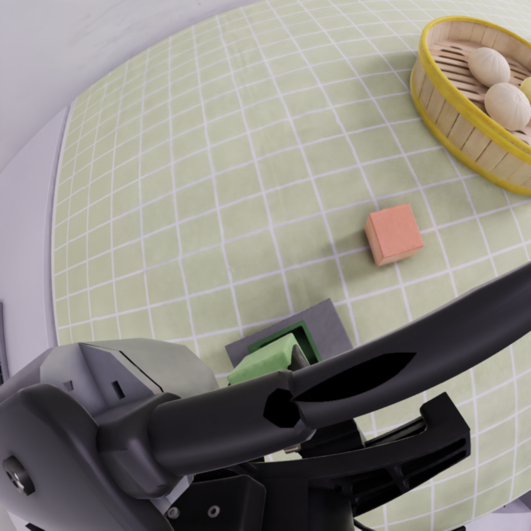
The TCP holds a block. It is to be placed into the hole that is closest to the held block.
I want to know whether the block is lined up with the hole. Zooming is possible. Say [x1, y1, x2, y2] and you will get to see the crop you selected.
[210, 280, 360, 430]
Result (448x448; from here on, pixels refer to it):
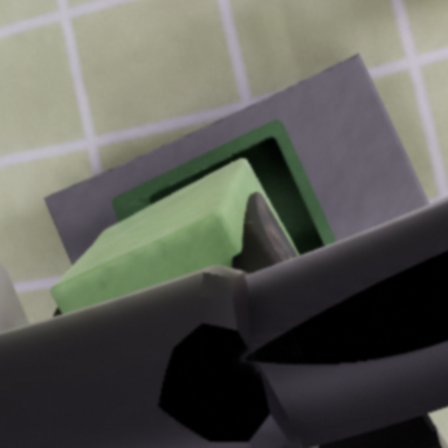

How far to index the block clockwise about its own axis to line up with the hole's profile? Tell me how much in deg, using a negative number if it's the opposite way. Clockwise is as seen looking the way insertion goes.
2.8

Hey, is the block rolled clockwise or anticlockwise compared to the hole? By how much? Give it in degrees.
anticlockwise, 2.8°

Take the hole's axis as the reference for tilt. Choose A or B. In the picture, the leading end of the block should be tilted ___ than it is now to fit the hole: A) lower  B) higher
A

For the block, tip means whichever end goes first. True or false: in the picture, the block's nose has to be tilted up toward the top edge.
False
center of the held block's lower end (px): (210, 264)
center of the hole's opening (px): (229, 246)
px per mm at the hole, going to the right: 4.2
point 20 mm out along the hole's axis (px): (213, 261)

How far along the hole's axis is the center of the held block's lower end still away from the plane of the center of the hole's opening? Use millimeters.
Hard to tell when looking along the axis: probably 10 to 30 mm. A look from the side would help.
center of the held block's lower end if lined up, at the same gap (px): (212, 263)
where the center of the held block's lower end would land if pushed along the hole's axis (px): (228, 247)
